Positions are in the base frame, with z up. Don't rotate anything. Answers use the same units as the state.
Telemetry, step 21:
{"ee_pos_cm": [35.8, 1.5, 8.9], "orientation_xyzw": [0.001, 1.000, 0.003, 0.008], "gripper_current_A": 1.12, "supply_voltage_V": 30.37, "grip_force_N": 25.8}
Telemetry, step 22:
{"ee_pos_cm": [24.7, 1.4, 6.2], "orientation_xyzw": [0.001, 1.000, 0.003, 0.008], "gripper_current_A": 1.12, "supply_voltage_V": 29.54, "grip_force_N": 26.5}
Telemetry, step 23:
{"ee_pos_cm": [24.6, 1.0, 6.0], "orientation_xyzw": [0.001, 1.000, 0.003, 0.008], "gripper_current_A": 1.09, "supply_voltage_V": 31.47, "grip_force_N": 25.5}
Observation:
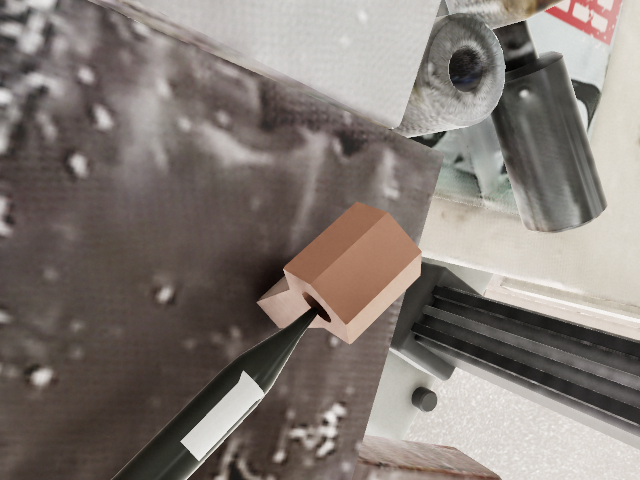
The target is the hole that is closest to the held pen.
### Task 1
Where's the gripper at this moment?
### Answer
[24.6, 1.0, 6.0]
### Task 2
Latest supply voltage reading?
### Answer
31.47 V
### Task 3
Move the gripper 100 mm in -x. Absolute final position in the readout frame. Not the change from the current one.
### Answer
[14.6, 1.0, 6.0]
